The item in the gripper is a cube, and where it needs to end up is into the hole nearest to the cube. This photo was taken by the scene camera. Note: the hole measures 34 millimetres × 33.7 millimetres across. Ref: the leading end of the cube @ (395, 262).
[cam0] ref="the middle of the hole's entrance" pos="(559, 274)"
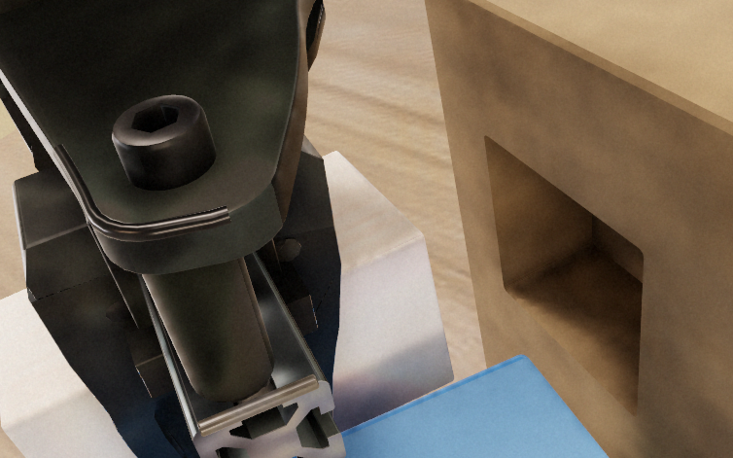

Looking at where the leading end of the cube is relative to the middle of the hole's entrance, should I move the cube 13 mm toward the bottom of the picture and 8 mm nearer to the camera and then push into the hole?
Not yet. Twist the cube 3° clockwise, as seen from its tail end. Then make that move, and slide it straight in.

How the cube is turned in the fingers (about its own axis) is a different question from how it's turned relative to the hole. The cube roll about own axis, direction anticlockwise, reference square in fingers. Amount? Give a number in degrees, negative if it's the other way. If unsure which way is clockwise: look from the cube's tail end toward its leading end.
+6

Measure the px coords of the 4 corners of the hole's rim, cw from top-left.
(483, 133), (644, 251), (636, 419), (504, 289)

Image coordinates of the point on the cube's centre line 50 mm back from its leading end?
(104, 402)

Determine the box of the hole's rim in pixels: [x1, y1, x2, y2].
[483, 133, 644, 419]

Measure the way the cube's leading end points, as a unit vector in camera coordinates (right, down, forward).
[0.90, -0.43, 0.10]

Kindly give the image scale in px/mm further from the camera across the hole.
2.9

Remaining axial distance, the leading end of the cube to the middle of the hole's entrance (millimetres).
19 mm

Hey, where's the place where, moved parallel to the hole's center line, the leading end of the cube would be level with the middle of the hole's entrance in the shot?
(500, 210)
